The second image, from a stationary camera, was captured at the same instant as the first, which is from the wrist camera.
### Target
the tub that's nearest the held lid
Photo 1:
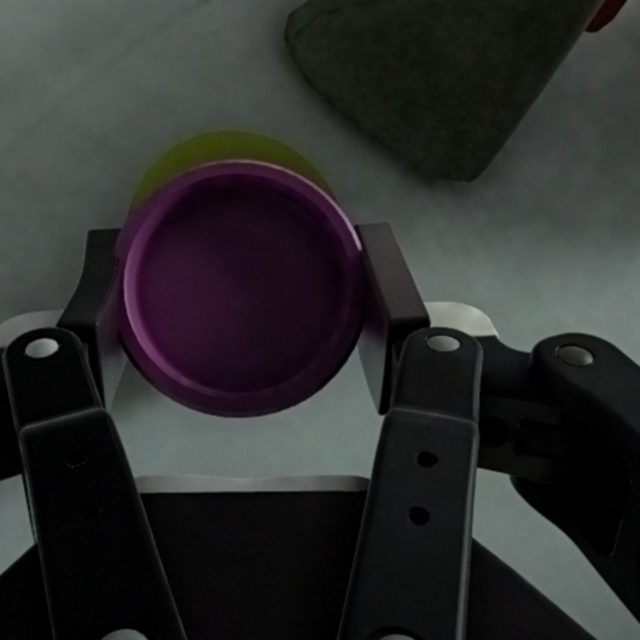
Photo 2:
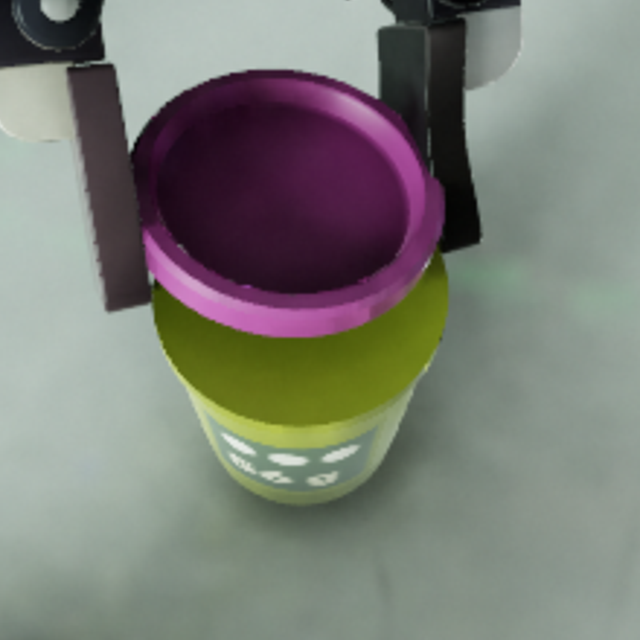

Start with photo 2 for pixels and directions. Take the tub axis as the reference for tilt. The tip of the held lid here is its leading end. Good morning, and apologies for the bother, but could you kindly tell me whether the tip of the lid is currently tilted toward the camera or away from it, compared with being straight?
Toward

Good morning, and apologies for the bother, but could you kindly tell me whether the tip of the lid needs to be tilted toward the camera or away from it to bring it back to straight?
Away

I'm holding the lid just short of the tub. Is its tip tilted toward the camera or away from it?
Toward the camera.

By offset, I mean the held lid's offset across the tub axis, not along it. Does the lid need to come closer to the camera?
Yes.

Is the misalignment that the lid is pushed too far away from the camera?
Yes

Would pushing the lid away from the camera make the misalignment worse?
Yes

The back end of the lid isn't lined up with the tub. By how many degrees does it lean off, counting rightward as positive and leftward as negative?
+9°

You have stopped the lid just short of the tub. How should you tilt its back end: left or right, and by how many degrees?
Left, 9°

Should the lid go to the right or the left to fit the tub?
It should go to the right.

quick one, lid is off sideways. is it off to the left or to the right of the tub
to the left

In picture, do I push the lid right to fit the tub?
Yes
